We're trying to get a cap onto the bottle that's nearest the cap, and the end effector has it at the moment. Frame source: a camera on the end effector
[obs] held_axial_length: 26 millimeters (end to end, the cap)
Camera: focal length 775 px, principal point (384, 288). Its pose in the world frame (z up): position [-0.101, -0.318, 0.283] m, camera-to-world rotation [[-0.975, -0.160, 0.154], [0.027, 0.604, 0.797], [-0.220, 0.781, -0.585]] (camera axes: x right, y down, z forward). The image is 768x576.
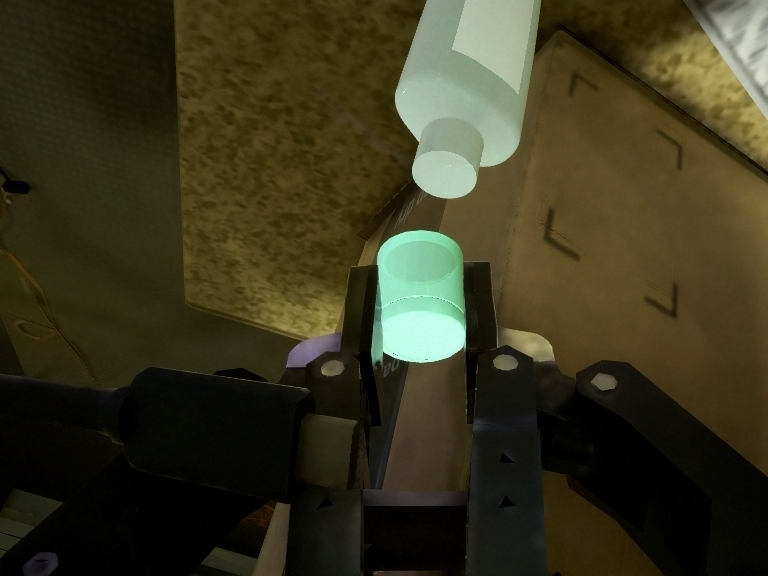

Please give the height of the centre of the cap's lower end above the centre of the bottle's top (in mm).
20.7 mm

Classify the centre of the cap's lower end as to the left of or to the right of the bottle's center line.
left

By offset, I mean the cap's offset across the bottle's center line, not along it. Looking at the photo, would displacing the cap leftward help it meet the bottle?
No

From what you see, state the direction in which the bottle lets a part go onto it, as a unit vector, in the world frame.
[0.00, 0.00, -1.00]

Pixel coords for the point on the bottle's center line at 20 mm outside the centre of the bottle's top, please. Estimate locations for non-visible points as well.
(430, 230)

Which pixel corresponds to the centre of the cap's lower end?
(420, 257)

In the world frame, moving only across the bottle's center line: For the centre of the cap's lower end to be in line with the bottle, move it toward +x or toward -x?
-x

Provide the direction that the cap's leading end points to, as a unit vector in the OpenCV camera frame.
[0.02, -0.80, 0.60]

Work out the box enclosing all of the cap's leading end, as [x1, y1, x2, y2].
[377, 229, 462, 283]

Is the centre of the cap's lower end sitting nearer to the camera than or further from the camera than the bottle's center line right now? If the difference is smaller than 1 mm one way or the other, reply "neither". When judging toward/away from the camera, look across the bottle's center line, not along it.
further

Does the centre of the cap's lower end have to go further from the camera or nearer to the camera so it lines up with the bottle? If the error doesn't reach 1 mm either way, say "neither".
nearer

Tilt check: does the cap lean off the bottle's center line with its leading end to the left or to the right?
left

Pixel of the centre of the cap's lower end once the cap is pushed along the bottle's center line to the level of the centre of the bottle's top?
(434, 201)

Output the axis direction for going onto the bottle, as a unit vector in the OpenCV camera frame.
[0.22, -0.78, 0.58]

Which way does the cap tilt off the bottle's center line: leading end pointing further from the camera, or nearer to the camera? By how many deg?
further, 2°
